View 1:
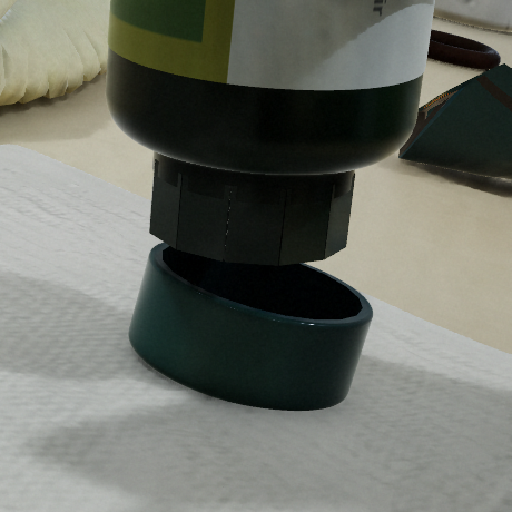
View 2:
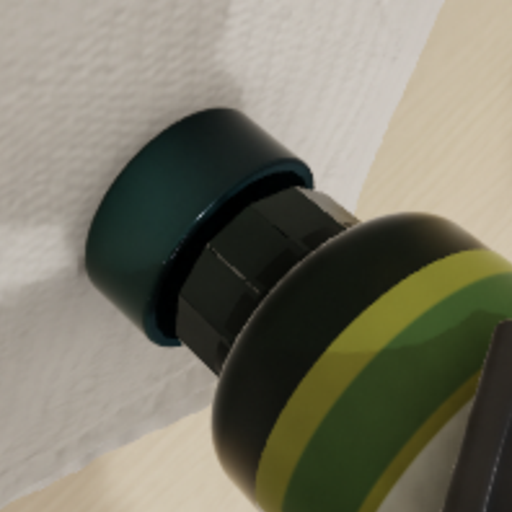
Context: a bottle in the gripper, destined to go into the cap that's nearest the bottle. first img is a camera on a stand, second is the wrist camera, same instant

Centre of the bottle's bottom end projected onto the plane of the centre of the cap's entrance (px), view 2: (226, 247)
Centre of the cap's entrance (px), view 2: (233, 257)
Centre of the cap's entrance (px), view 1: (261, 280)
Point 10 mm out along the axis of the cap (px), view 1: (277, 224)
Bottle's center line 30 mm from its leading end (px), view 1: (264, 53)
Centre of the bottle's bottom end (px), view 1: (246, 231)

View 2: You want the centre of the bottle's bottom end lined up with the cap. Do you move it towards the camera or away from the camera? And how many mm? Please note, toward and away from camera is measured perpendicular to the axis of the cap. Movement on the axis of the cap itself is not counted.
Away, 4.7 mm

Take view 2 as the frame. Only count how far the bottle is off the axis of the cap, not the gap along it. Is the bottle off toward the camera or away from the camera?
toward the camera
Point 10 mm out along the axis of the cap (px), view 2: (276, 295)
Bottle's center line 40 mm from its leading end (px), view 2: (441, 440)

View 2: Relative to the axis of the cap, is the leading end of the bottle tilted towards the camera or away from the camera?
Away

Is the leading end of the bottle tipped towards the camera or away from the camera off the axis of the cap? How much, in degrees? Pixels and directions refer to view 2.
Away, 10°
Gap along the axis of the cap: 7.6 mm
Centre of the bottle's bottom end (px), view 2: (259, 276)
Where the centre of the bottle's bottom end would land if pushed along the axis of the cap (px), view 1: (234, 273)
